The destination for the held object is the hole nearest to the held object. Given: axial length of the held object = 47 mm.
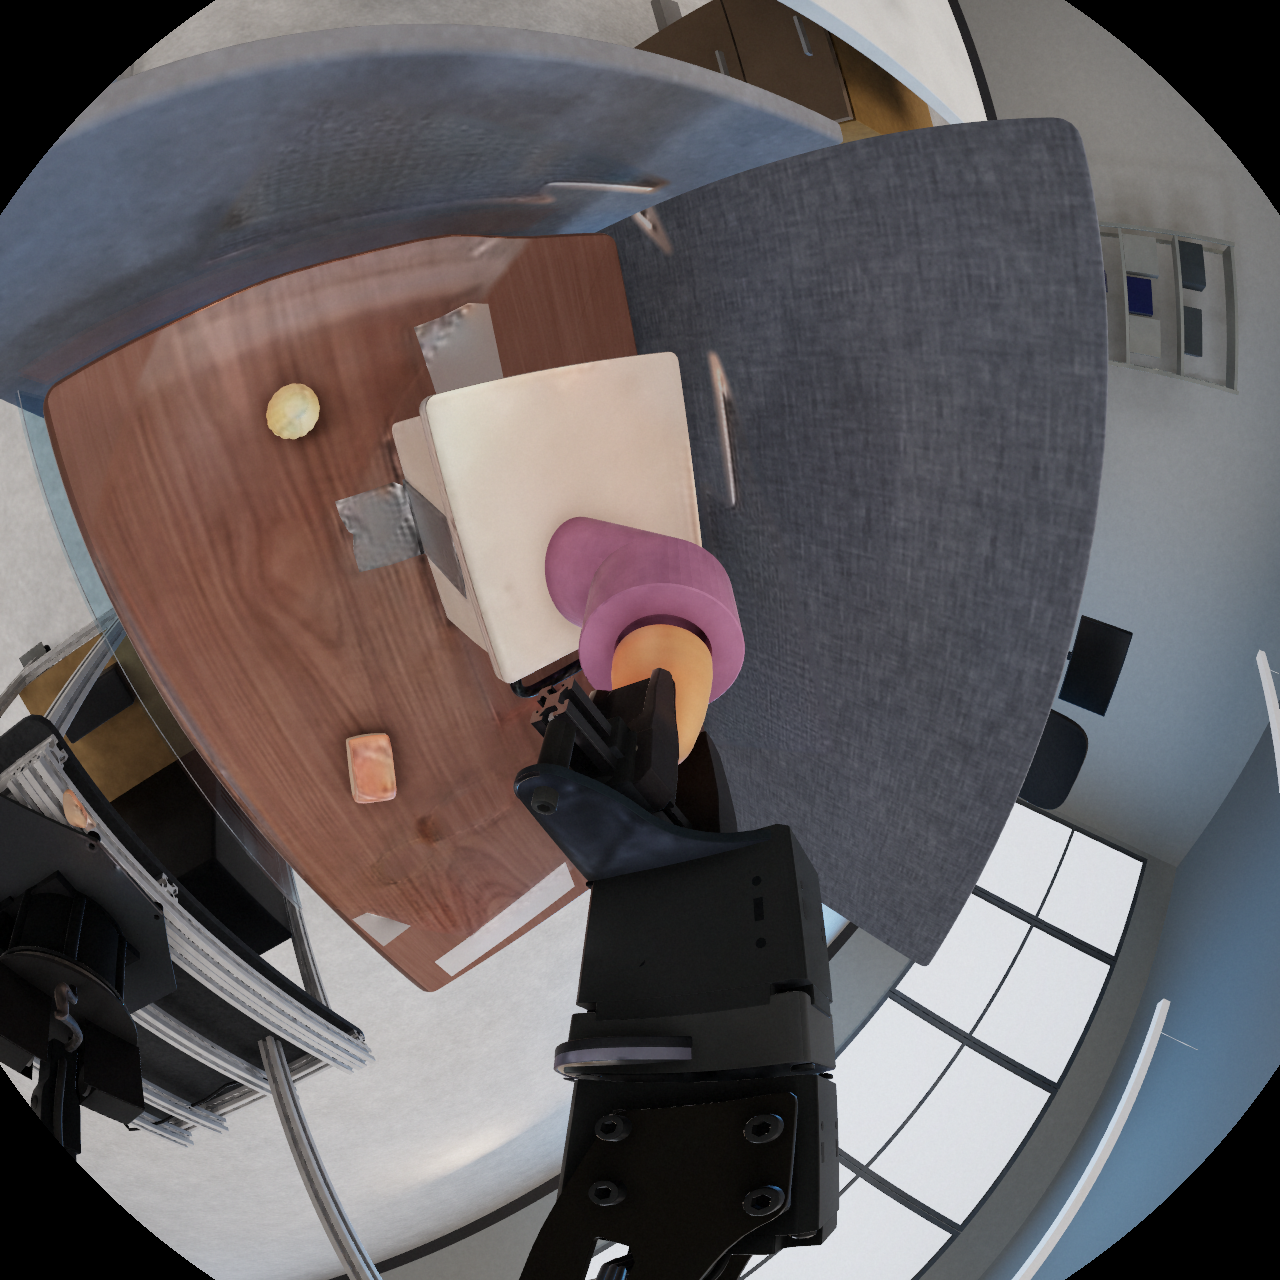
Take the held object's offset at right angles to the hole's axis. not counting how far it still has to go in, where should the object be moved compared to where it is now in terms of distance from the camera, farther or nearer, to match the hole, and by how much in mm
farther, 2.3 mm
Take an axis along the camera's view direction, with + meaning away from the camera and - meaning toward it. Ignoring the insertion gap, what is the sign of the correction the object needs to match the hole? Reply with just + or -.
+
